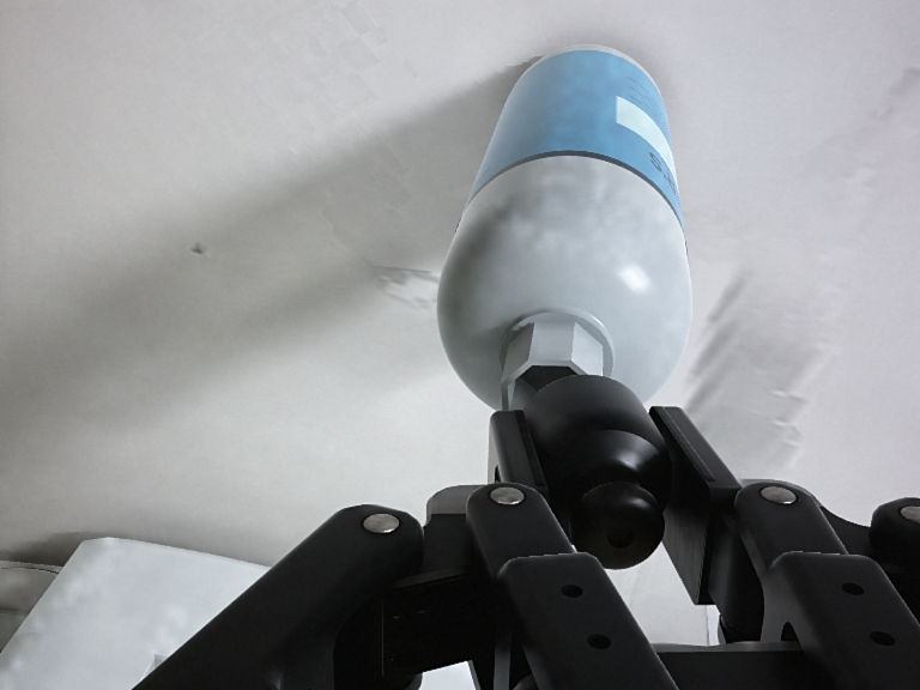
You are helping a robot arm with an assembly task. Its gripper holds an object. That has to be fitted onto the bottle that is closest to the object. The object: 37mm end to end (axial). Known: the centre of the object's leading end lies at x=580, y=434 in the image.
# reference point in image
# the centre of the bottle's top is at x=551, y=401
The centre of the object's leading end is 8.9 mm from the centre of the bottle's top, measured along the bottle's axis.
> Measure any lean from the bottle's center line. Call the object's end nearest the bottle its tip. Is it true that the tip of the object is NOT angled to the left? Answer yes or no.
no
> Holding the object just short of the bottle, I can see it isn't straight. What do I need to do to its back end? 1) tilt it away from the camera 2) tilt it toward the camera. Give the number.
1
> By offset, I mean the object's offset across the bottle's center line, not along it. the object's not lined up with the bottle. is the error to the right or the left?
to the right
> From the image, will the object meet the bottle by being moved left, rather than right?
Yes
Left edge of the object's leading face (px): x=512, y=433
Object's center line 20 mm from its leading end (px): x=600, y=484
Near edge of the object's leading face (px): x=584, y=371
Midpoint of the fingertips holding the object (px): x=582, y=451
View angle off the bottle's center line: 35 degrees
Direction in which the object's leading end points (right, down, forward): [-0.05, -0.36, 0.93]
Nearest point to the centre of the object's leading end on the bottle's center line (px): x=548, y=427
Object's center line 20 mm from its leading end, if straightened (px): x=576, y=500
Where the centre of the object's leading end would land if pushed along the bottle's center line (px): x=582, y=408
